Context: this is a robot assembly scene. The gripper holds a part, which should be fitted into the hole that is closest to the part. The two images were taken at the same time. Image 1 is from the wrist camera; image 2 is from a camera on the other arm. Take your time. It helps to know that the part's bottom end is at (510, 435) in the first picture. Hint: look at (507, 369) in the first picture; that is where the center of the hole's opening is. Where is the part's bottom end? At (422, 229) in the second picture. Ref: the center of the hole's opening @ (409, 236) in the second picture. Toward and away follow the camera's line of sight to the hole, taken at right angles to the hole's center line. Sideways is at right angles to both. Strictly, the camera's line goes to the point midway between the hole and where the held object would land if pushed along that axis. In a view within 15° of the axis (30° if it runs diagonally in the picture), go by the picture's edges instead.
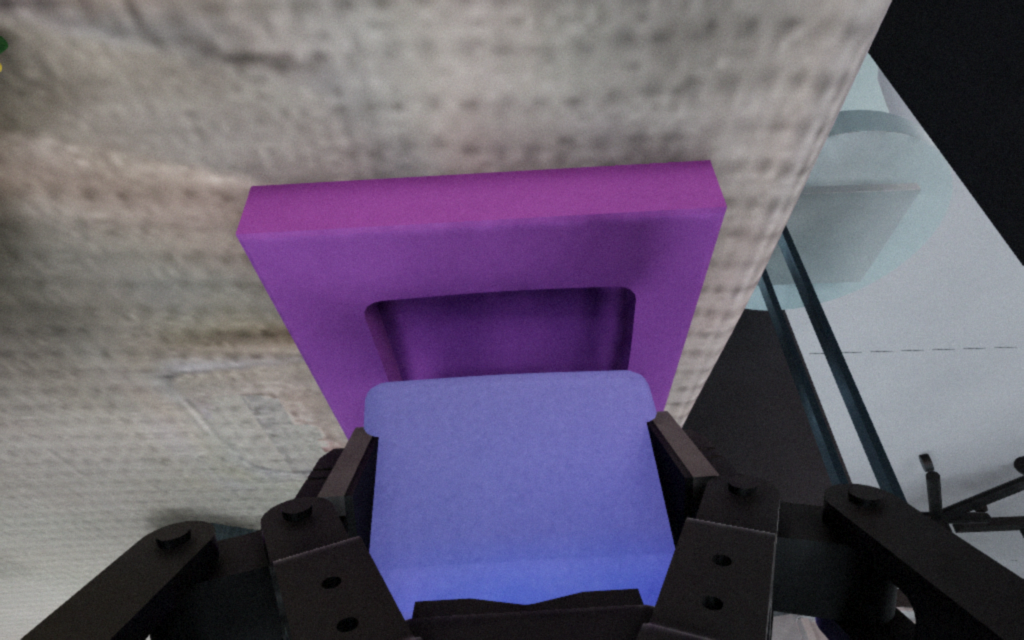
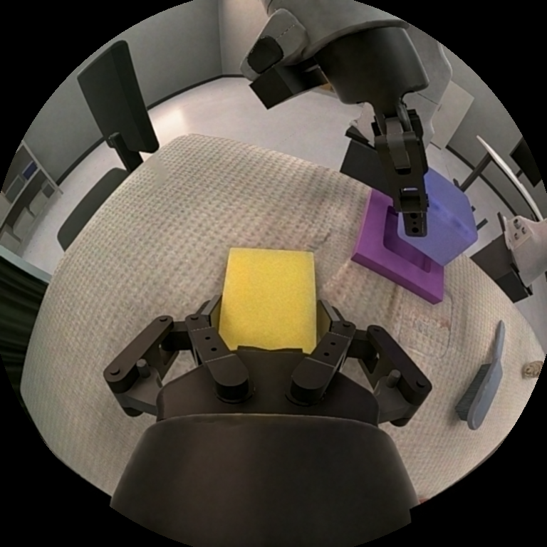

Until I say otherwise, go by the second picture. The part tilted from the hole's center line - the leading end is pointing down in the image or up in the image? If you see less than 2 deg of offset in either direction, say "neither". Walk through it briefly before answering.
Leading end at (422, 229)
50 mm back along its center line: (449, 201)
If it were straight, that would be at (449, 202)
The difference has a component of 0.3 px up in the image
At about 1.04 px/mm, that's 0.3 / 1.04 = 0.3 mm
Its rear end leans asin(0.3 / 50) = 0° that way
Answer: neither

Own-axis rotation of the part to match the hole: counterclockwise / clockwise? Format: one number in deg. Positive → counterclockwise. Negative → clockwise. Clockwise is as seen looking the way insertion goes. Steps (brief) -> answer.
Across its leading end, its midline runs from (398, 213) to (443, 244)
Matched to the hole, that would run from (398, 214) to (443, 244)
So it's rolled about 2° clockwise
Answer: 2

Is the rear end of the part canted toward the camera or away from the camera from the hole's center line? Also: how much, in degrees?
1 deg away

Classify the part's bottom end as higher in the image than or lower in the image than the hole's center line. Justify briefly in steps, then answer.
Leading end at (422, 229), hole at (409, 236)
Gap along the axis ≈ 19.6 mm
Pushed straight in, it lands at (413, 238)
Its miss has a component of 3.7 px down in the image
Scale that way ≈ 0.84 px/mm
Offset = 3.7 / 0.84 = 4.4 mm
Answer: lower

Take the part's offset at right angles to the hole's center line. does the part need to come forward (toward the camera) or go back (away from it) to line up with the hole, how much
forward, 2.4 mm

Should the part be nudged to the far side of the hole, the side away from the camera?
No
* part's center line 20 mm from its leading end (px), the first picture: (513, 503)
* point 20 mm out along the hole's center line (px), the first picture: (510, 429)
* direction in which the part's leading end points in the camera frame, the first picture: [-0.05, -0.79, 0.61]
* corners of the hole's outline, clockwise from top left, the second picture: (387, 203), (430, 229), (430, 275), (381, 245)
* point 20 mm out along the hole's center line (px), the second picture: (419, 227)
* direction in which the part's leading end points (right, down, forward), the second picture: [-0.04, 0.39, 0.92]
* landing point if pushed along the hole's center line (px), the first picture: (507, 377)
